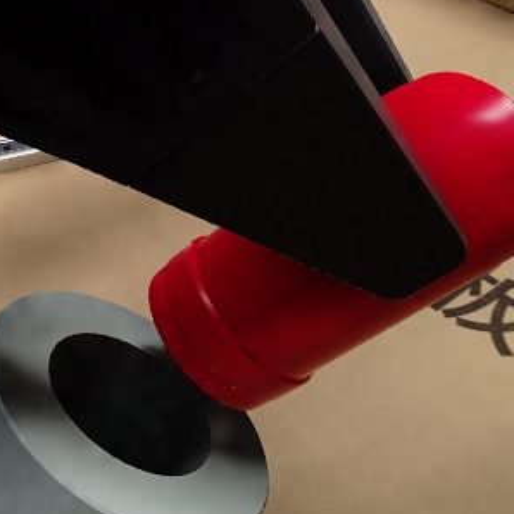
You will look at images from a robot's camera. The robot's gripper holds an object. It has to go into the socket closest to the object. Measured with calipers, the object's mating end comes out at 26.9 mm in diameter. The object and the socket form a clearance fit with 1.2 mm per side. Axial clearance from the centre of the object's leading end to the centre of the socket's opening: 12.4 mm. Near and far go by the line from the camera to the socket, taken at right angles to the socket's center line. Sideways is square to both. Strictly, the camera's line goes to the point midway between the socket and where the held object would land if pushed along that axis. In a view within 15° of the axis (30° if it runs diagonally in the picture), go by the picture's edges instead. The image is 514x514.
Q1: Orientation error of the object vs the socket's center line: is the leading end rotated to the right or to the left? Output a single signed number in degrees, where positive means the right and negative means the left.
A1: -14.9
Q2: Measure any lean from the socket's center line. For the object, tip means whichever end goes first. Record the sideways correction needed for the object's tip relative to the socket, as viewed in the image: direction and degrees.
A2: Right, 14.9°
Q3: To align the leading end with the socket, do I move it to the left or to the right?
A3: left
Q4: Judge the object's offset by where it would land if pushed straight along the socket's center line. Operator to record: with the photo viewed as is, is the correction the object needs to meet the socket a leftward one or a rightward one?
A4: Leftward
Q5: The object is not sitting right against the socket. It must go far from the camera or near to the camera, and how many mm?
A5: Near to the camera, by 9 mm.
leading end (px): [205, 338]
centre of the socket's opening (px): [130, 399]
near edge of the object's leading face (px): [181, 372]
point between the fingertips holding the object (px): [427, 238]
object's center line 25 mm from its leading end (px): [336, 249]
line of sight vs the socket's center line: 55.5°
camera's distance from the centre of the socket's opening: 14.3 cm
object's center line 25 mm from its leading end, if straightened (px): [300, 219]
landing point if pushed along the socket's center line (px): [165, 389]
